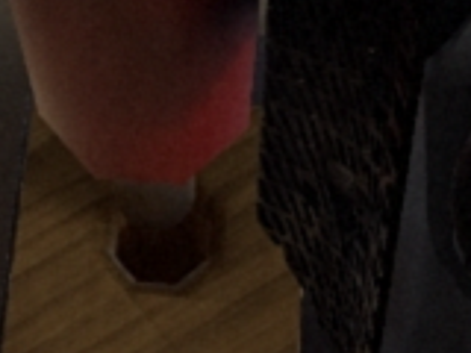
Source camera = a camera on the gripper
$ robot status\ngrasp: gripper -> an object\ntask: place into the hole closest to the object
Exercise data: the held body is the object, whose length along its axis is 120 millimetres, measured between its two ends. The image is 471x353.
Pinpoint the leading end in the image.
(154, 191)

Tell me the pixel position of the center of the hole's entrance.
(159, 230)

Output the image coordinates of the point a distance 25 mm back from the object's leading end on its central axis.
(149, 128)

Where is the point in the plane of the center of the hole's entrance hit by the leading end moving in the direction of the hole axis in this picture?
(154, 195)

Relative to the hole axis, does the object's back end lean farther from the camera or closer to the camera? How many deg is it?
7.7° closer

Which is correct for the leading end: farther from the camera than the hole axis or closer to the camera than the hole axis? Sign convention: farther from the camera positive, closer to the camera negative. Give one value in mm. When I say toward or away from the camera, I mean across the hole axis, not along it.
3.8

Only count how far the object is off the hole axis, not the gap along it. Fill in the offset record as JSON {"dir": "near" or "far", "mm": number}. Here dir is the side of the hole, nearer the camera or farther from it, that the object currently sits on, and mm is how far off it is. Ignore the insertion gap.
{"dir": "far", "mm": 3.8}
